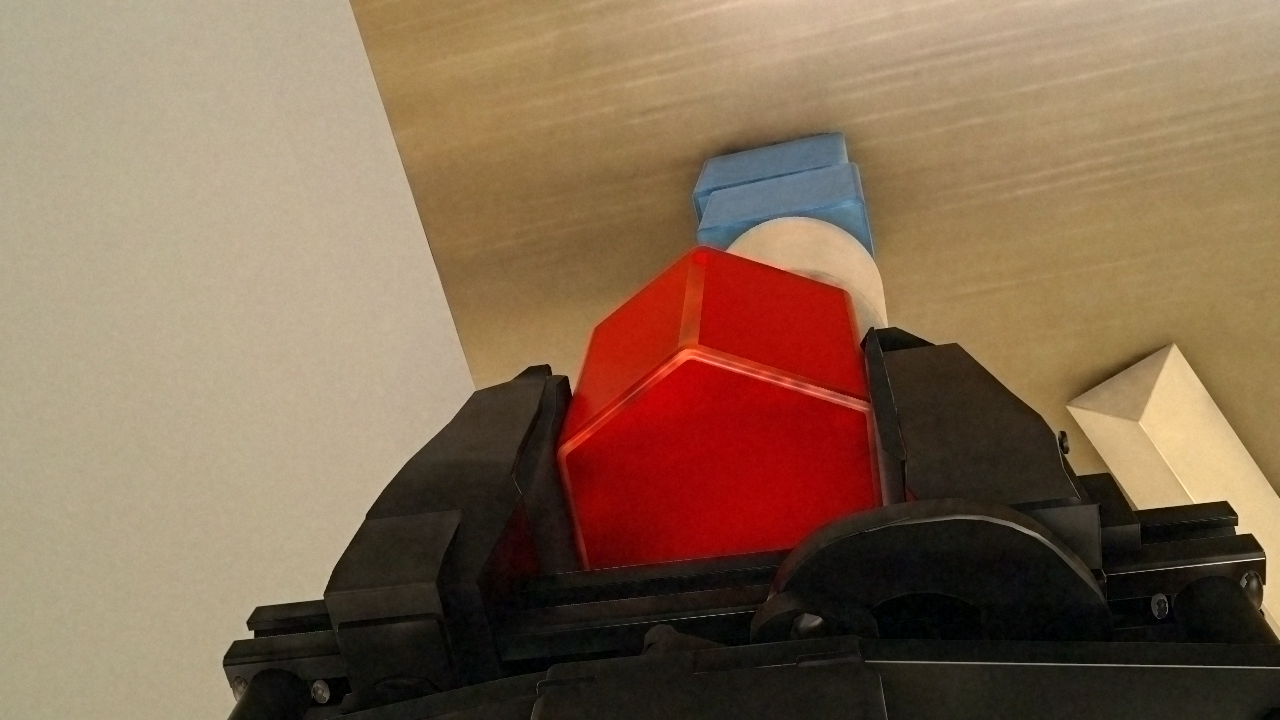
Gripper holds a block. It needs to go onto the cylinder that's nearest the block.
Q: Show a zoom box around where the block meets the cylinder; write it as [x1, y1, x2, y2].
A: [530, 100, 1080, 650]
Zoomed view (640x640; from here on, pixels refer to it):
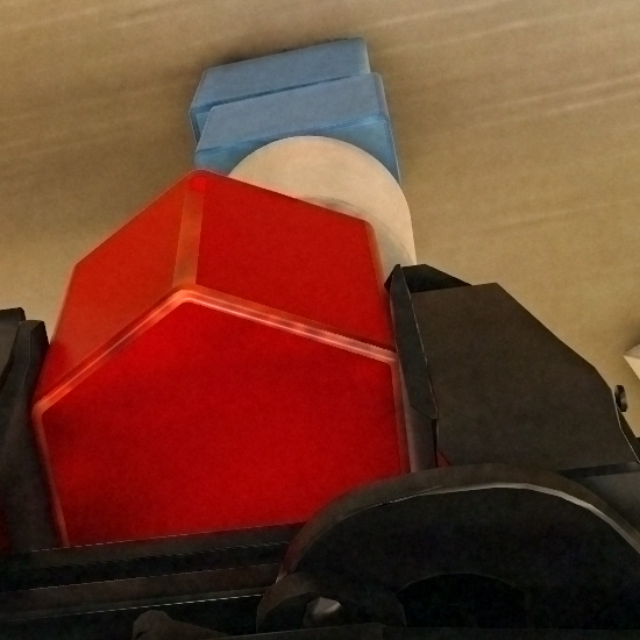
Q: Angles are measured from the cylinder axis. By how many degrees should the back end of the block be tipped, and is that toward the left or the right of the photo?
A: 3°, toward the left.
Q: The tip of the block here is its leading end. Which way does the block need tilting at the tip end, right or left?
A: Right
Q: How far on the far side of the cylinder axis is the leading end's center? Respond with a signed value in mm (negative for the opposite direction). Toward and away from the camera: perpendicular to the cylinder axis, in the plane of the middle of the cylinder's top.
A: 2.3
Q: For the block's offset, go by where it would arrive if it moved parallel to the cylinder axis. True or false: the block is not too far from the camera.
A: False
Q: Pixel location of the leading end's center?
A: (231,322)
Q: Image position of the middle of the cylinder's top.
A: (305,305)
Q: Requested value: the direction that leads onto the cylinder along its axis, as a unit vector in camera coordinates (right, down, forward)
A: [0.14, -0.38, 0.91]
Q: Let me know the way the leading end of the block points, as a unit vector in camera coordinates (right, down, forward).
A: [0.09, -0.38, 0.92]
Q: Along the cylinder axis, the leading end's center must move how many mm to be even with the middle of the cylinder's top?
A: 3.3 mm
